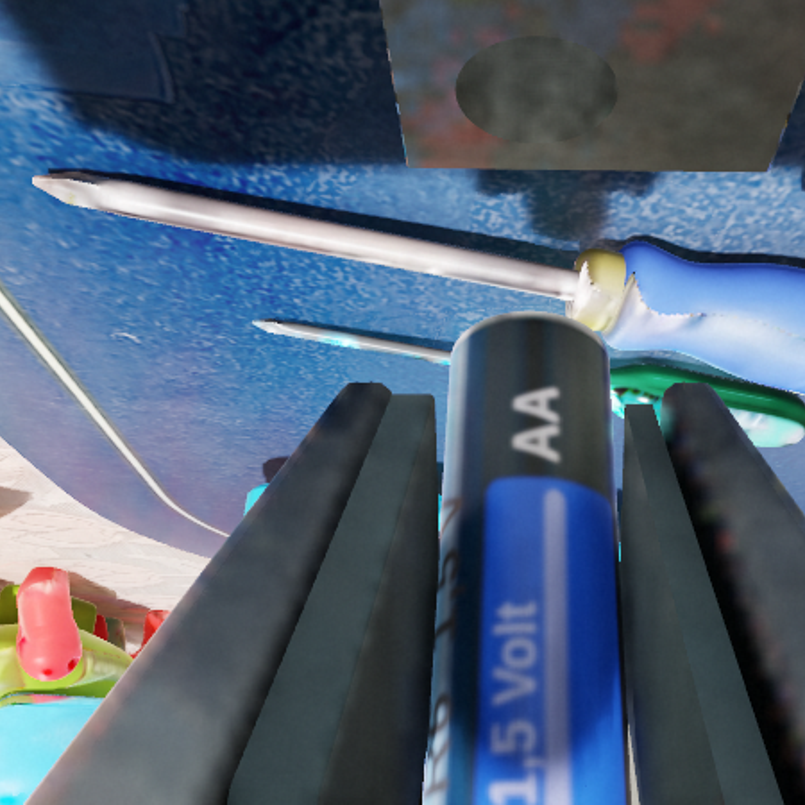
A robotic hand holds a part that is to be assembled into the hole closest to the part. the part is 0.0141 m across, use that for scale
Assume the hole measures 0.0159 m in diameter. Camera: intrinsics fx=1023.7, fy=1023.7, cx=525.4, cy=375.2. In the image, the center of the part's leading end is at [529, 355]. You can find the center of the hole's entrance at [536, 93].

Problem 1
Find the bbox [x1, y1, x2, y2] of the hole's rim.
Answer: [455, 36, 617, 143]

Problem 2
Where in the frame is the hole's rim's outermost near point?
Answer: [537, 35]

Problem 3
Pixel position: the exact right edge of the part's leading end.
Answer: [609, 356]

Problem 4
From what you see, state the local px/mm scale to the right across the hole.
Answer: 10.2

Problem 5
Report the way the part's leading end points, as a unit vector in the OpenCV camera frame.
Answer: [0.01, -0.81, 0.59]

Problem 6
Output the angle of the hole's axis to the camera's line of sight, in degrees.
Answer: 51

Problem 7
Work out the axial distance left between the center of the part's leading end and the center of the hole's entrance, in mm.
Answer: 27.2

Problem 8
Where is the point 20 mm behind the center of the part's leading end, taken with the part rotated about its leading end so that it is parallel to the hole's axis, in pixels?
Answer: [527, 579]

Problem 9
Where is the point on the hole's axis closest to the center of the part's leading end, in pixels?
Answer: [534, 343]

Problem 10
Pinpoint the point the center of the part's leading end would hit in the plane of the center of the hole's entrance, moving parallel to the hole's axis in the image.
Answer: [532, 109]

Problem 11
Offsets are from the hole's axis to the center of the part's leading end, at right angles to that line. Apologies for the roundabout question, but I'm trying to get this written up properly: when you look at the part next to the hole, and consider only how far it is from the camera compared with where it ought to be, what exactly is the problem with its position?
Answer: It's too far from the camera

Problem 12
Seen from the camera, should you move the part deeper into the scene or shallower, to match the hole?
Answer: Shallower

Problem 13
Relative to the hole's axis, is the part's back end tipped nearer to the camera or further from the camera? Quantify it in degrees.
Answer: 12 degrees nearer

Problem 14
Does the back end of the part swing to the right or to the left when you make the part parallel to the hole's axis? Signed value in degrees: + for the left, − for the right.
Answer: 0

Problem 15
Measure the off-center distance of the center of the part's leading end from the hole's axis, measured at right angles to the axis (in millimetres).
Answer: 2.5
